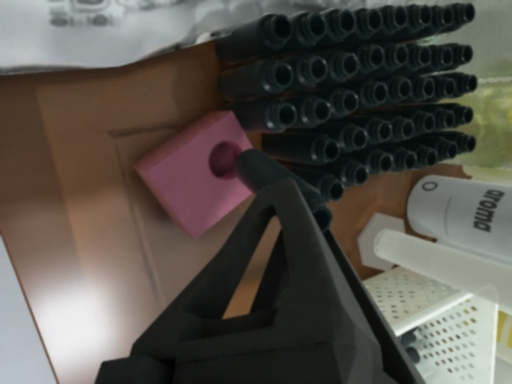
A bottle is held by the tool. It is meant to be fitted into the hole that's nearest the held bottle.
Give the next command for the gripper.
Tilt the bottle's tail end 14° up in the image, pivoting on its leading end. Then push it straight in.
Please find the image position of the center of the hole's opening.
x=227, y=160
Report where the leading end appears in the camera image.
x=250, y=165
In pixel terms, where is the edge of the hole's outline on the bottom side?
x=223, y=180
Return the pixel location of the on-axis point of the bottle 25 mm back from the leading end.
x=272, y=183
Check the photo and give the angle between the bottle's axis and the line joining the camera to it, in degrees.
31
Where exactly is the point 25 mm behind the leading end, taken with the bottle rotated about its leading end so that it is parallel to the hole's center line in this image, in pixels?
x=276, y=171
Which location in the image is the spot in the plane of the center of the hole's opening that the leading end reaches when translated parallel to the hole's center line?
x=226, y=160
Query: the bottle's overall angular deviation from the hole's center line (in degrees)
14
